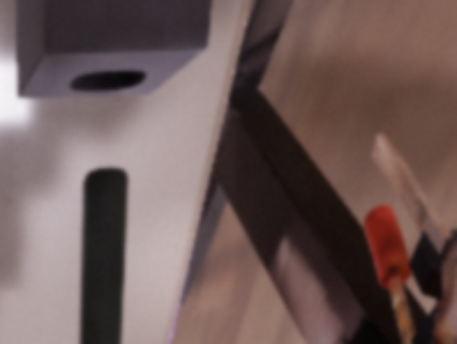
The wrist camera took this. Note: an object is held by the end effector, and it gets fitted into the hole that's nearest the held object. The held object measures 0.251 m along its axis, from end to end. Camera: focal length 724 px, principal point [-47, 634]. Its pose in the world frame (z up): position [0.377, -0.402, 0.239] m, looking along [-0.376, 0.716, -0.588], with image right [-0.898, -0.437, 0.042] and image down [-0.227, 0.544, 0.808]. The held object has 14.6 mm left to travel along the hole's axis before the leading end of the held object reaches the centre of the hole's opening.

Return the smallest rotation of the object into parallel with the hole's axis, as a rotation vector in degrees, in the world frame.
[-6, -4, 1]
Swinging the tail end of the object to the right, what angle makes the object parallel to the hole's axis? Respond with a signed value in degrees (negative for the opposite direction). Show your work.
Leading end at [105, 171]
20 mm back along its center line: [101, 296]
If it were straight, that would be at [100, 297]
The difference has a component of 1.0 px to the right
At about 5.5 px/mm, that's 1.0 / 5.5 = 0.2 mm
Its tail end leans asin(0.2 / 20) = 1° that way, so its leading end points to the left
Answer: -1
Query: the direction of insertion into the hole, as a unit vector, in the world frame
[0.40, -0.78, -0.48]
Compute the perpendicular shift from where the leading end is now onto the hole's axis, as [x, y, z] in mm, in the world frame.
[-3.1, 2.9, -7.2]
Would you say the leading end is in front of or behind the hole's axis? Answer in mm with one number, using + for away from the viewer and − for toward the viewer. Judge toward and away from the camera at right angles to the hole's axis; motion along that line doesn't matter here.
-8.3
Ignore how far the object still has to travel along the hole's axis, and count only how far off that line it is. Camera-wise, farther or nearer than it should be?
Nearer
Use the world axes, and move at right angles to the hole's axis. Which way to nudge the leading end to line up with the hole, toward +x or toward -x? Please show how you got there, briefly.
Move to the right ≈ -0.3 mm, along [-0.82, -0.54, 0.18]
Move away from the viewer ≈ 8.3 mm, along [-0.40, 0.33, -0.86]
x: -0.3 × -0.82 + 8.3 × -0.4 = -3.1 mm
Answer: -x
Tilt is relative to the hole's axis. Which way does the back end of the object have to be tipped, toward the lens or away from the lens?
Away from the lens
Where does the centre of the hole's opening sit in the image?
[107, 81]
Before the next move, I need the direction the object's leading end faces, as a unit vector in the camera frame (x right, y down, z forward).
[-0.03, -0.95, -0.31]
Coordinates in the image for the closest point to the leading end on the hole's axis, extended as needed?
[103, 178]
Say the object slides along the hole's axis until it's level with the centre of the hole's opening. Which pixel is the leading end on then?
[109, 68]
